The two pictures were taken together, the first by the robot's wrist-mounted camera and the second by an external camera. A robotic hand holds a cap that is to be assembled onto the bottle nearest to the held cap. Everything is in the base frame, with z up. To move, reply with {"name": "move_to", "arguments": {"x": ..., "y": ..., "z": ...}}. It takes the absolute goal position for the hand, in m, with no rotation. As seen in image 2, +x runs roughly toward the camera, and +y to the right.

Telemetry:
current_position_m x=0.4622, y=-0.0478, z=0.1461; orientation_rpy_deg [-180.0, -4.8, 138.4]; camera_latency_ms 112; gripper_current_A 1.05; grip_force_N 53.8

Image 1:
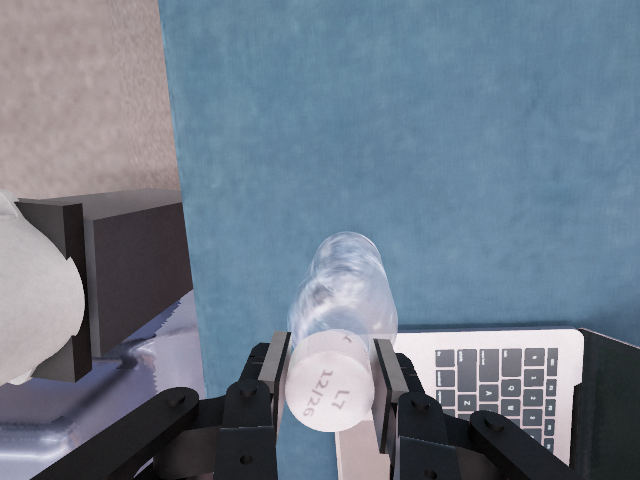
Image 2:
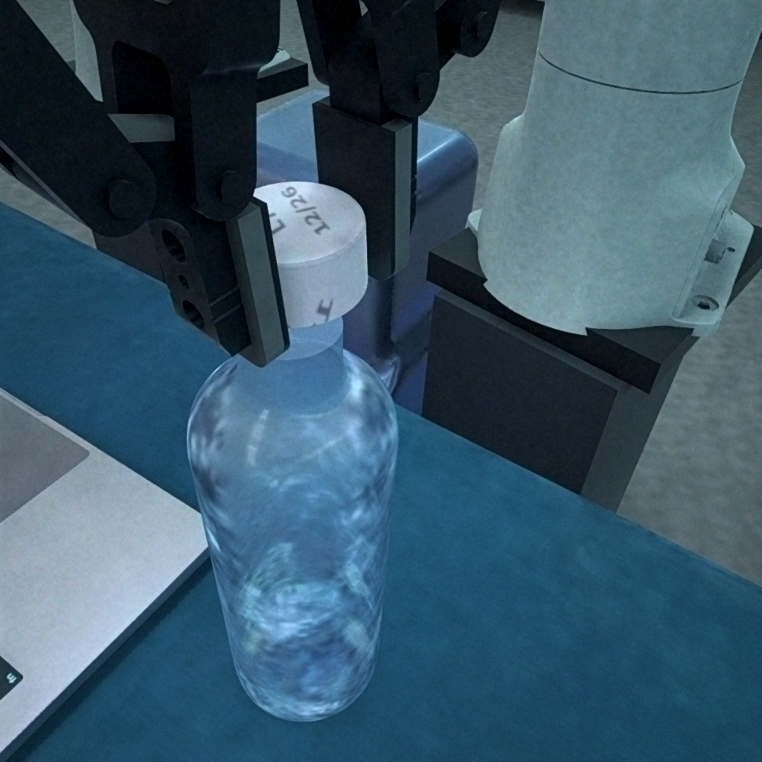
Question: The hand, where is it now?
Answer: x=0.4622, y=-0.0478, z=0.1461
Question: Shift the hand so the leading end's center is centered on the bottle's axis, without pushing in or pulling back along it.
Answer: {"name": "move_to", "arguments": {"x": 0.4640, "y": -0.0502, "z": 0.1461}}
